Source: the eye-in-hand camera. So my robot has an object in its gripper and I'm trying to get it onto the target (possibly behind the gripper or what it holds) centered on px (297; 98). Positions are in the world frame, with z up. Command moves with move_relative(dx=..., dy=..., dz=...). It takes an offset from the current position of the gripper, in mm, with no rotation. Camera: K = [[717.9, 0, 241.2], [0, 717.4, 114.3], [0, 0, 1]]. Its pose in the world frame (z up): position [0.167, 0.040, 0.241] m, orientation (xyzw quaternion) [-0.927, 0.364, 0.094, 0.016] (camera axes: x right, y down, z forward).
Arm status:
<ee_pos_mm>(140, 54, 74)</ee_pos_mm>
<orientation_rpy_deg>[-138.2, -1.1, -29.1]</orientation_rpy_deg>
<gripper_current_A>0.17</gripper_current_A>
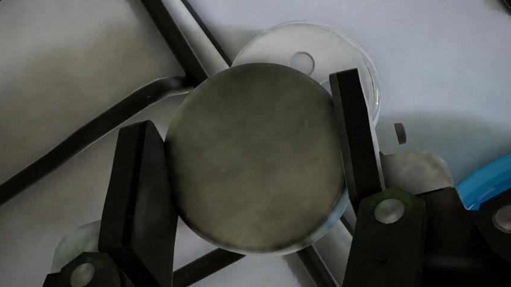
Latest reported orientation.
[-138.2, -1.1, -29.1]

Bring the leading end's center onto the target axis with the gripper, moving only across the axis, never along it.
move_relative(dx=16, dy=7, dz=0)

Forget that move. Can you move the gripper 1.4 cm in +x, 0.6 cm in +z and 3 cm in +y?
move_relative(dx=14, dy=30, dz=6)
